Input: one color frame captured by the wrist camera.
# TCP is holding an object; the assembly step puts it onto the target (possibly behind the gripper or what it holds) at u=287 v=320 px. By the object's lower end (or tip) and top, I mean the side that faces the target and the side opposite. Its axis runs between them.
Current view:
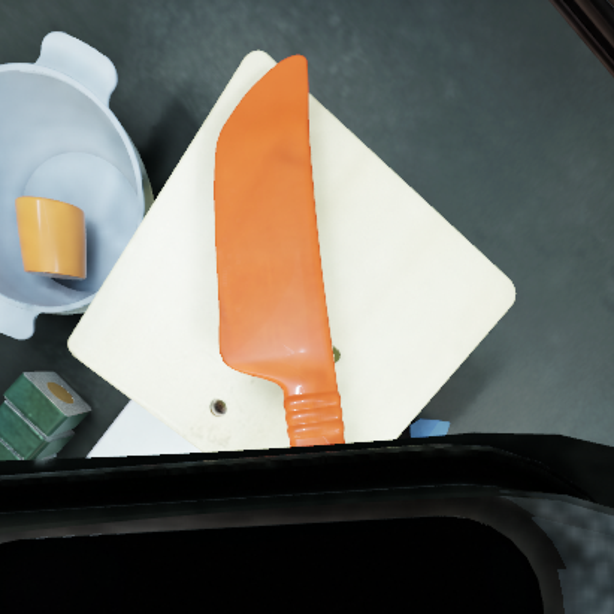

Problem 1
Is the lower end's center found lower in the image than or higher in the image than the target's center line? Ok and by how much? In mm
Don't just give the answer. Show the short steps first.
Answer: Lower end at (307, 337), target at (287, 320)
Gap along the axis ≈ 36.2 mm
Pushed straight on, it lands at (308, 342)
Its miss has a component of 22.4 px toward the bottom of the picture
Scale that way ≈ 2.29 px/mm
Offset = 22.4 / 2.29 = 9.8 mm
So: lower, 9.8 mm
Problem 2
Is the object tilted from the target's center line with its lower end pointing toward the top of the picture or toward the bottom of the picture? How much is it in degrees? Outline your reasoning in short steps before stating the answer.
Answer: Lower end at (307, 337)
10 mm back along its center line: (306, 330)
If it were straight, that would be at (307, 336)
The difference has a component of 6.0 px toward the top of the picture
At about 2.92 px/mm, that's 6.0 / 2.92 = 2.1 mm
Its top leans asin(2.1 / 10) = 12° that way, so its lower end points toward the bottom of the picture
So: down, 12°
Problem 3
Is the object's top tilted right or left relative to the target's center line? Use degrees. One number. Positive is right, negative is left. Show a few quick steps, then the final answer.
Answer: Lower end at (307, 337)
10 mm back along its center line: (306, 330)
If it were straight, that would be at (307, 336)
The difference has a component of 0.9 px left
At about 2.78 px/mm, that's 0.9 / 2.78 = 0.3 mm
Its top leans asin(0.3 / 10) = 2° that way, so its lower end points right
So: -2
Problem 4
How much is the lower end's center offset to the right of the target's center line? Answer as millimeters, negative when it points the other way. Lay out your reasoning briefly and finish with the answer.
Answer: Lower end at (307, 337), target at (287, 320)
Gap along the axis ≈ 36.2 mm
Pushed straight on, it lands at (308, 342)
Its miss has a component of 20.2 px right
Scale that way ≈ 2.18 px/mm
Offset = 20.2 / 2.18 = 9.3 mm
So: 9.3
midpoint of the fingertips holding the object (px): (333, 554)
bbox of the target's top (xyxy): [60, 38, 525, 537]
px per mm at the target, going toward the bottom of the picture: 2.3
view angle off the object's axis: 15°
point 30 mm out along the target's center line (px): (283, 312)
